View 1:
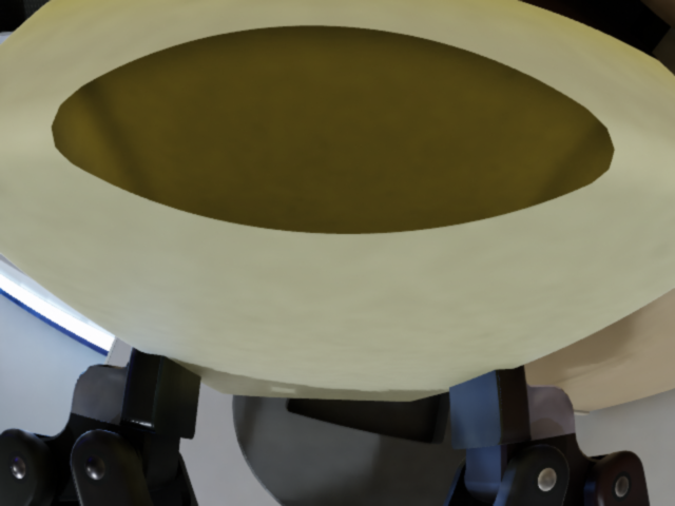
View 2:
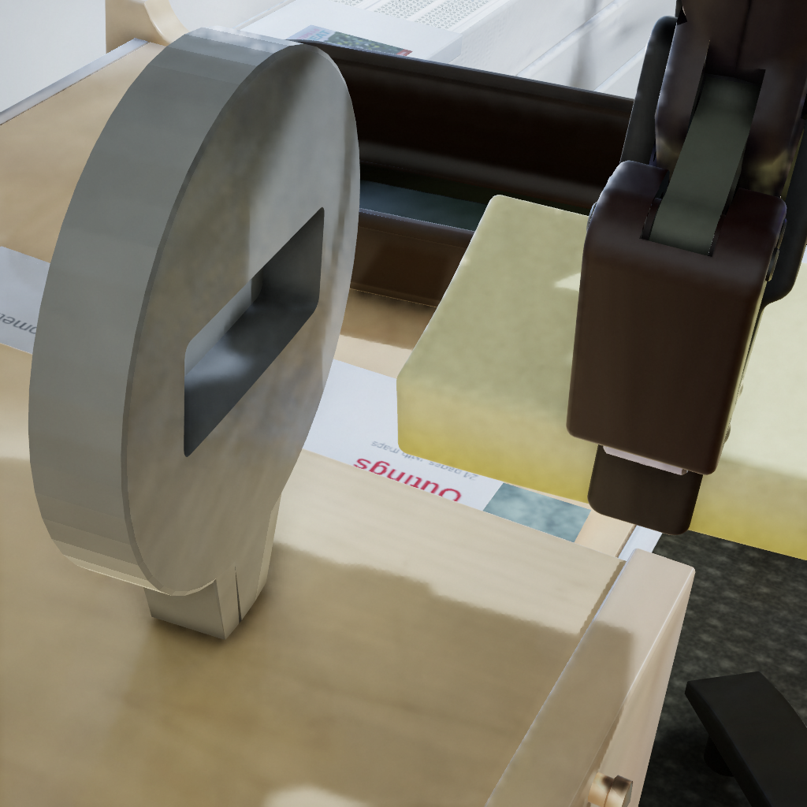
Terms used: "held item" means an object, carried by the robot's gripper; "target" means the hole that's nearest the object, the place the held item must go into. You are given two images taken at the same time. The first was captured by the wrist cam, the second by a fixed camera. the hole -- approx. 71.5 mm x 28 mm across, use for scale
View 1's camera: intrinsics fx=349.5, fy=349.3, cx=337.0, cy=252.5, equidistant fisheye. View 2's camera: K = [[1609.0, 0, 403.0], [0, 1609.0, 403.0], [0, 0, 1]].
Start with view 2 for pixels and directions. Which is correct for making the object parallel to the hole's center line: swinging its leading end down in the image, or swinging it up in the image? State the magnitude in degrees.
up, 1°
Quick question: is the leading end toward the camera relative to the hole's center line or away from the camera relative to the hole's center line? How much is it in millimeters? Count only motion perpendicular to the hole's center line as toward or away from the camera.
away, 23.0 mm
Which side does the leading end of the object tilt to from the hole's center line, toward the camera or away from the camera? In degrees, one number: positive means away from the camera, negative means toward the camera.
1
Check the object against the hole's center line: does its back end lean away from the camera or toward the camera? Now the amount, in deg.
toward, 1°
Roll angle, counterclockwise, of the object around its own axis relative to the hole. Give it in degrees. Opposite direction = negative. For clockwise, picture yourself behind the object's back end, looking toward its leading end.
13
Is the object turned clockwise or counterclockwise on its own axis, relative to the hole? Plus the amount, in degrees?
counterclockwise, 13°
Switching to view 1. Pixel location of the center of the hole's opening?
(372, 400)
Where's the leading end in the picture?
(317, 367)
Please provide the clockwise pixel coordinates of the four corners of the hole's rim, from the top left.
(301, 350), (452, 385), (442, 445), (283, 410)
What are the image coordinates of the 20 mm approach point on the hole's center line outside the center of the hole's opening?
(381, 395)
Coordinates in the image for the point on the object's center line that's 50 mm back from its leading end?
(323, 325)
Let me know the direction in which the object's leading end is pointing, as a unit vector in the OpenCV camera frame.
[-0.08, 0.48, 0.87]
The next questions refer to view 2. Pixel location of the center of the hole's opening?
(258, 326)
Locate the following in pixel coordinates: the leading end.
(443, 316)
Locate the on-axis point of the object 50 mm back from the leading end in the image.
(661, 368)
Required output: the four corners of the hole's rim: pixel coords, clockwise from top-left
(325, 203), (318, 308), (183, 464), (184, 347)
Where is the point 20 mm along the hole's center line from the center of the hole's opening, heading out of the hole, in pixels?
(344, 348)
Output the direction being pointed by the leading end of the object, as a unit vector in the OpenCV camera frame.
[-0.94, -0.24, 0.26]
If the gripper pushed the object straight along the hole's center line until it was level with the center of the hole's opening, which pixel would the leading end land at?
(305, 281)
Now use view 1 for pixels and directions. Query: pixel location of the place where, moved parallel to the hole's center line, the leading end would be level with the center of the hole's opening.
(315, 382)
